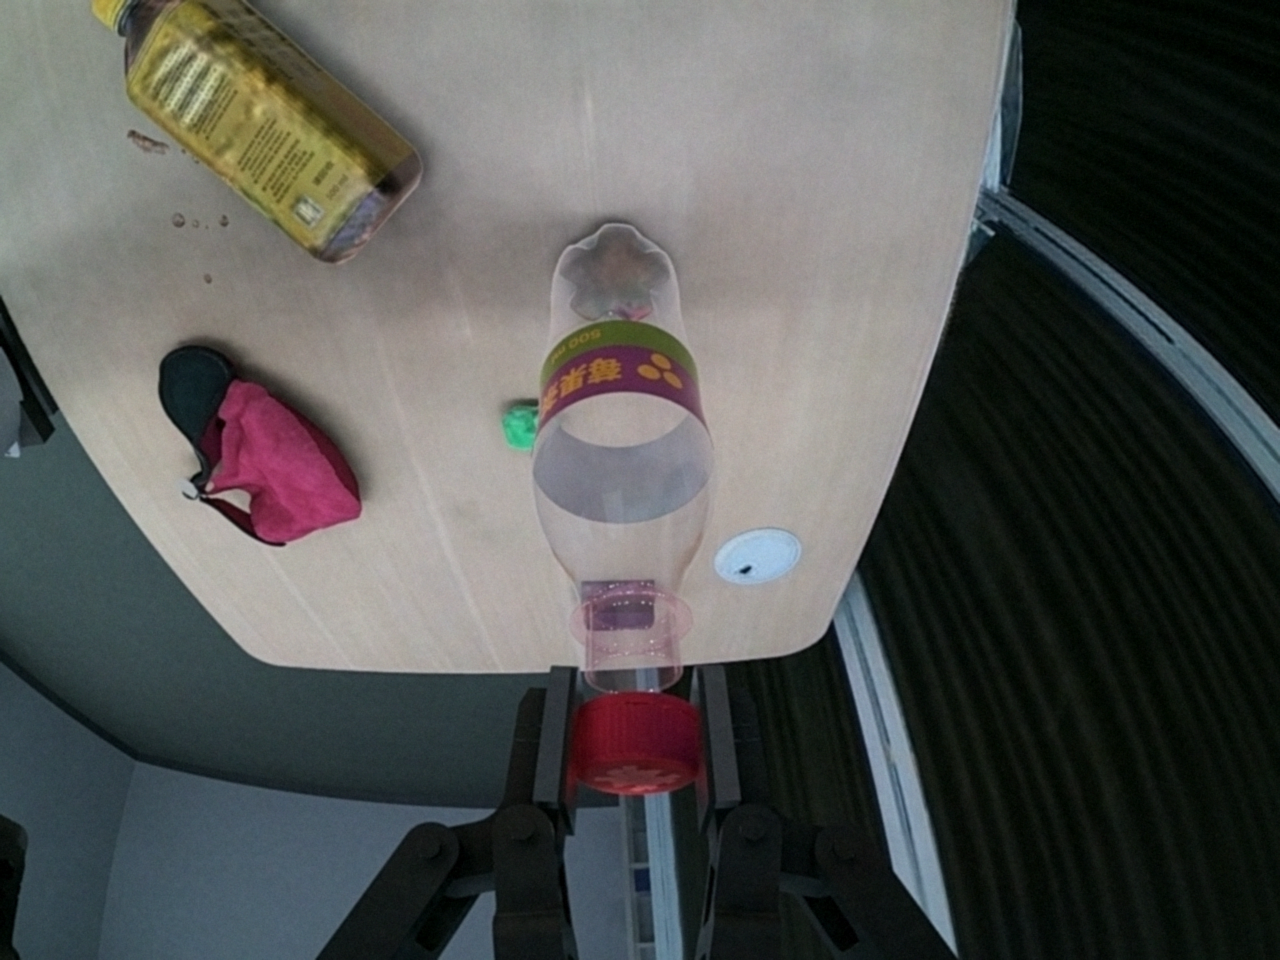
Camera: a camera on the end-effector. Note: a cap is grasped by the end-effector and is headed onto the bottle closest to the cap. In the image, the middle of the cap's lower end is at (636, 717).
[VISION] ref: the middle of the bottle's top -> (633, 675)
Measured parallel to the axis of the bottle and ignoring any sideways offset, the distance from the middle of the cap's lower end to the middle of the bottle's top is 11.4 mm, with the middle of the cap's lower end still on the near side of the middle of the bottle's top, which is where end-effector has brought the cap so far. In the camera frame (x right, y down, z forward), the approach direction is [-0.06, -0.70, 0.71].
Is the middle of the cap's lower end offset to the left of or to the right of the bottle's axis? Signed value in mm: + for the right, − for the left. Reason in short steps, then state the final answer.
Leading end at (636, 717), bottle at (633, 675)
Gap along the axis ≈ 11.4 mm
Pushed straight on, it lands at (634, 676)
Its miss has a component of 0.4 px to the right
Scale that way ≈ 3.96 px/mm
Offset = 0.4 / 3.96 = 0.1 mm
So: +0.1
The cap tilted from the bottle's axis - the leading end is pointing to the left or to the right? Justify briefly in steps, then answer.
Leading end at (636, 717)
10 mm back along its center line: (636, 754)
If it were straight, that would be at (639, 755)
The difference has a component of 2.5 px to the left
At about 4.26 px/mm, that's 2.5 / 4.26 = 0.6 mm
Its rear end leans asin(0.6 / 10) = 3° that way, so its leading end points to the right
So: Right
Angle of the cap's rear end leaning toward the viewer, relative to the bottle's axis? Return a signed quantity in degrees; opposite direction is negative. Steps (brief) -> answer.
Leading end at (636, 717)
10 mm back along its center line: (636, 754)
If it were straight, that would be at (639, 755)
The difference has a component of 0.4 px toward the viewer
At about 1.3 px/mm, that's 0.4 / 1.3 = 0.3 mm
Its rear end leans asin(0.3 / 10) = 2° that way, so its leading end points away from the viewer
So: +2
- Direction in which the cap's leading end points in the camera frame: [0.00, -0.68, 0.73]
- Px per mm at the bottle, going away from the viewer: 1.7
